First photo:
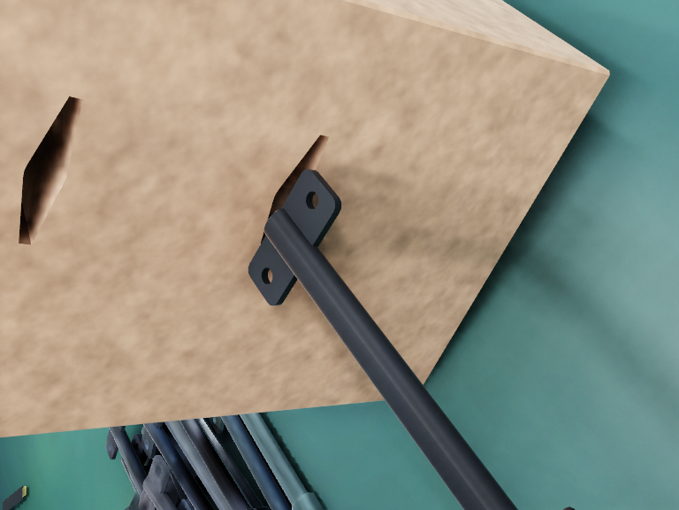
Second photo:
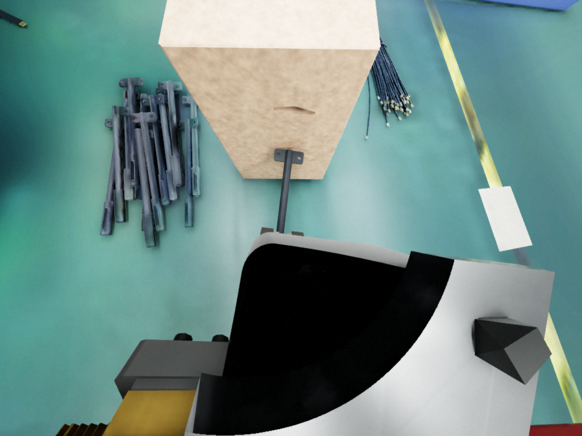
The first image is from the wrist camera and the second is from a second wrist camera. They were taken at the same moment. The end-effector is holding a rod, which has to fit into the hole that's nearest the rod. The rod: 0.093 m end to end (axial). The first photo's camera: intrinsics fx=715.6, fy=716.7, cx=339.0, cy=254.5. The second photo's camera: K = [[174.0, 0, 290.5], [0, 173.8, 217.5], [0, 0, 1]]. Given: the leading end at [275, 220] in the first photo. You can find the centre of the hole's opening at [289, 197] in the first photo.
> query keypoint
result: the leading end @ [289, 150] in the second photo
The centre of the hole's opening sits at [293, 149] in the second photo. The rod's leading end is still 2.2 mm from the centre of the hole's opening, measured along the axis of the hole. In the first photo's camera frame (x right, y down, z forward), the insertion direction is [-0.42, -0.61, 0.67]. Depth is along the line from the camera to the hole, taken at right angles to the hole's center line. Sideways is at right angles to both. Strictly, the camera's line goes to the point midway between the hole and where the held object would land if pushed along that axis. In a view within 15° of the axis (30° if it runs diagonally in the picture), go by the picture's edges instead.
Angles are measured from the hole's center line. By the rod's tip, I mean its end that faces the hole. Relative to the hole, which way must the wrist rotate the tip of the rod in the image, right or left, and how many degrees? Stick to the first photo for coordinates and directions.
Right, 4 degrees

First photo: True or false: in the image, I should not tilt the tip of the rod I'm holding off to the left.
True
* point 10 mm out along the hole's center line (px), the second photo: [293, 163]

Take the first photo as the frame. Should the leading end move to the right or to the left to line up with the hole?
right

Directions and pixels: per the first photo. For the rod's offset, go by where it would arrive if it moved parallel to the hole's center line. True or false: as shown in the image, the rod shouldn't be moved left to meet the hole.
True
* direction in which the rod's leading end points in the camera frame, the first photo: [-0.54, -0.69, 0.49]
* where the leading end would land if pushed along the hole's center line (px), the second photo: [289, 147]
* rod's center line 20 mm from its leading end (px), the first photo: [361, 335]
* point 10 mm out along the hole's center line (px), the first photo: [320, 243]
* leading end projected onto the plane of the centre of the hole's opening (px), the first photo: [269, 210]

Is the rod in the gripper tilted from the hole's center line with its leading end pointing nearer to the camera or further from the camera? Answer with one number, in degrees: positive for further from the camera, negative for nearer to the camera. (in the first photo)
-12

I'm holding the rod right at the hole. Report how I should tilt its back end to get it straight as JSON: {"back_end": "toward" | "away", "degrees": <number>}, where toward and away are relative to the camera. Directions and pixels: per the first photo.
{"back_end": "toward", "degrees": 12}
